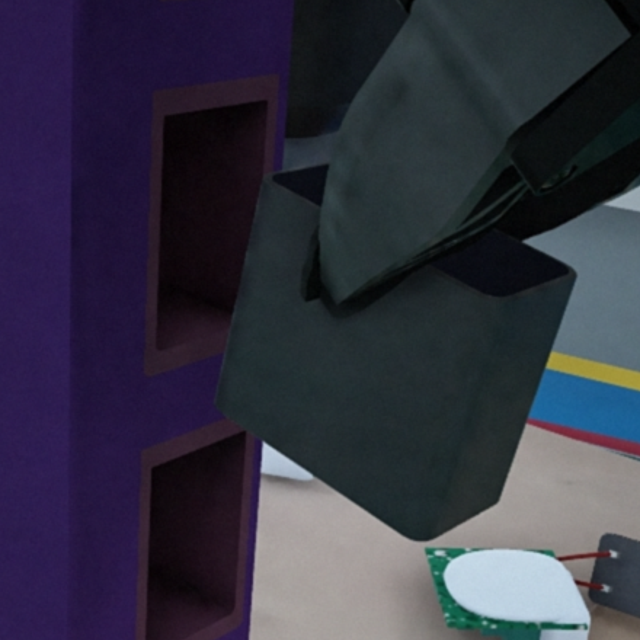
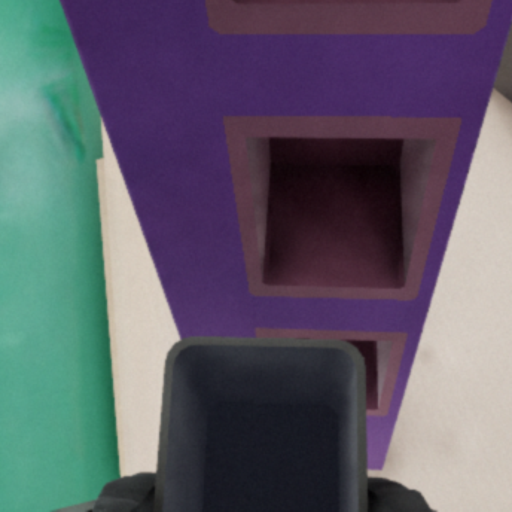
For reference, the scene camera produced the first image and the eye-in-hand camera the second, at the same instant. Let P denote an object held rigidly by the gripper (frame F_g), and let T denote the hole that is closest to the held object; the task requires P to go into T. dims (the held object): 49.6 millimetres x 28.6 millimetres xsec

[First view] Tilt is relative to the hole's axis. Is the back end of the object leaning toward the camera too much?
No

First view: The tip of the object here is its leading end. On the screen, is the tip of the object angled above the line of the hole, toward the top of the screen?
Yes

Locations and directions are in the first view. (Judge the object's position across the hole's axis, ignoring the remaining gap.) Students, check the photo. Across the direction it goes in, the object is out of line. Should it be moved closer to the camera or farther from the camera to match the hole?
Farther

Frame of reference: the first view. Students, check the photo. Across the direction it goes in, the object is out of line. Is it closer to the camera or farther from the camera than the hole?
Closer

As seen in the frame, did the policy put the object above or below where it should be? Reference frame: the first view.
Below
